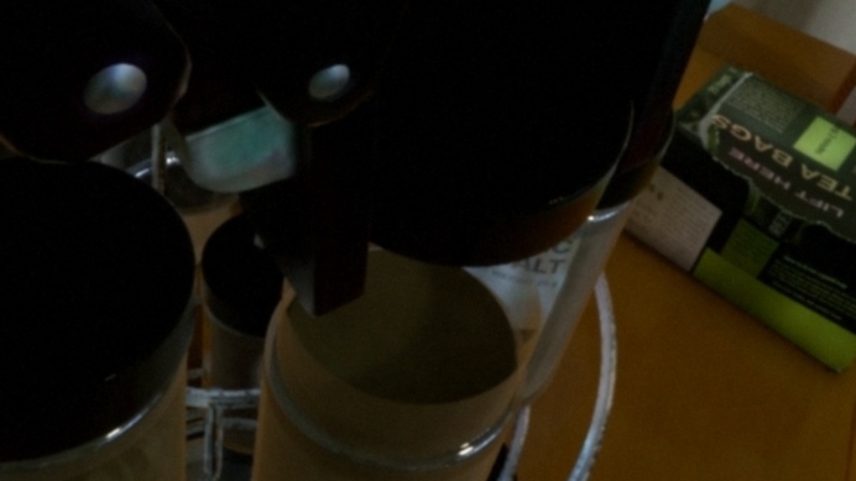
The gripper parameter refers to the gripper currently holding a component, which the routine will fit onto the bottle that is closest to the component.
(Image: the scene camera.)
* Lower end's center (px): (452, 129)
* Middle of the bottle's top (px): (403, 335)
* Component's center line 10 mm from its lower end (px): (465, 81)
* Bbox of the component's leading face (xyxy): [287, 15, 608, 268]
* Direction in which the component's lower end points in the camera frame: [-0.21, 0.62, 0.76]
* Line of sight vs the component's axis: 41 degrees
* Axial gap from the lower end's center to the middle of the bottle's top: 38.5 mm
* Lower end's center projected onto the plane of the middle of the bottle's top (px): (408, 297)
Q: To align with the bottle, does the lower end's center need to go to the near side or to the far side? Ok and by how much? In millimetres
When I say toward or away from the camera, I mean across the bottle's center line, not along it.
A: 7.7 mm to the near side
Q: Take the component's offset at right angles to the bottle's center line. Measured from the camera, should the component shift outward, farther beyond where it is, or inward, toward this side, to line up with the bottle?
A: Inward
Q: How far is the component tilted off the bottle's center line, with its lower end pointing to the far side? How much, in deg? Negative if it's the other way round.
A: 8
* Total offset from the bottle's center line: 7.8 mm
